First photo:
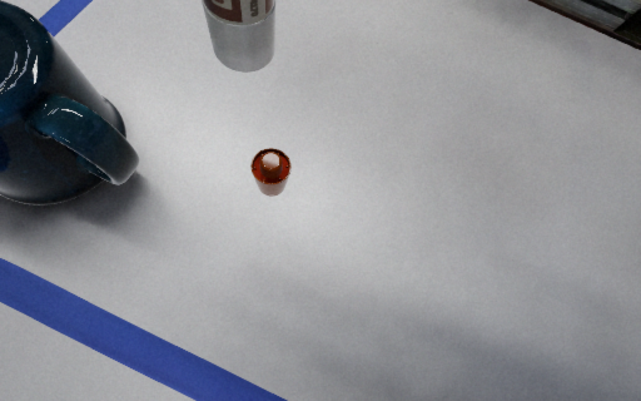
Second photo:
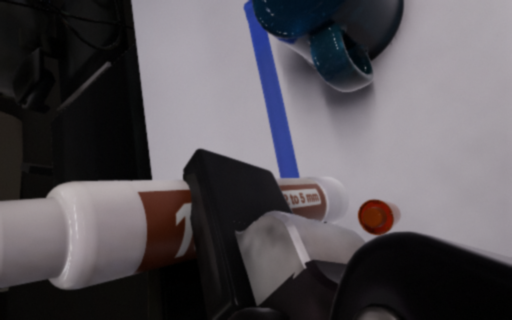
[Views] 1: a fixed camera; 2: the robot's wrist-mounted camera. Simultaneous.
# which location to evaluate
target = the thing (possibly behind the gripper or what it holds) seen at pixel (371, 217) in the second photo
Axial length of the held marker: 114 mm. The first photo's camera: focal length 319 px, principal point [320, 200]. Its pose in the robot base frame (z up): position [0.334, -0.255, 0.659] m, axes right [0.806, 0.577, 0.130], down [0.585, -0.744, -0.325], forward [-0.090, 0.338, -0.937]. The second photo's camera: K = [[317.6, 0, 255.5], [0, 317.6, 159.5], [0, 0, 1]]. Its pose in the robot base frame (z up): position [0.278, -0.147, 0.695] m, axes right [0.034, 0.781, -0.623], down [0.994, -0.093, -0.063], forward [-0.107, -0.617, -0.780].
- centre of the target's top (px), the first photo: [271, 160]
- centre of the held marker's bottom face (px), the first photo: [244, 47]
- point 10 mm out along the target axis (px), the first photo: [270, 150]
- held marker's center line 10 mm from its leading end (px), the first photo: [241, 19]
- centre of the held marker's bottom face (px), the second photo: [326, 200]
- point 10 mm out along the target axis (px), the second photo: [364, 219]
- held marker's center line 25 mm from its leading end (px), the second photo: [290, 205]
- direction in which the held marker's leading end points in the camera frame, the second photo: [0.64, 0.04, 0.77]
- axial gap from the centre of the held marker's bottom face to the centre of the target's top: 56.8 mm
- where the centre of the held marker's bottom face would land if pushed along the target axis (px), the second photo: [376, 196]
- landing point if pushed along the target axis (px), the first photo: [256, 142]
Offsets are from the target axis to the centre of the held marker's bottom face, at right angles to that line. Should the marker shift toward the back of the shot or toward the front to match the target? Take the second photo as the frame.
Toward the back
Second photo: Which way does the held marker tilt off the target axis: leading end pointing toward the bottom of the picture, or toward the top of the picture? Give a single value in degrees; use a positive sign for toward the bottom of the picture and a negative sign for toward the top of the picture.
-1.2
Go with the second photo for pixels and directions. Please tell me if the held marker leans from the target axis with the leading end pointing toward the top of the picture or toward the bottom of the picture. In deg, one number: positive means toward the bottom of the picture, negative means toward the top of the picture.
-1.2
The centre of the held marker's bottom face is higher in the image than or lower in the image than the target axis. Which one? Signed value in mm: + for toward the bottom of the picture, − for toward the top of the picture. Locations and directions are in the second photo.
-10.5
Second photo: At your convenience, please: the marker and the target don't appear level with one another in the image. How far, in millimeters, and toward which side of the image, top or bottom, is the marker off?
Toward the top, 10.5 mm
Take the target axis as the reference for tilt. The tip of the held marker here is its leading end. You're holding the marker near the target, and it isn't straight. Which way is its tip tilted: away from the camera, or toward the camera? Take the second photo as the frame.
toward
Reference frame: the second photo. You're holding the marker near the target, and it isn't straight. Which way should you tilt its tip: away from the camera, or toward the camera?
away
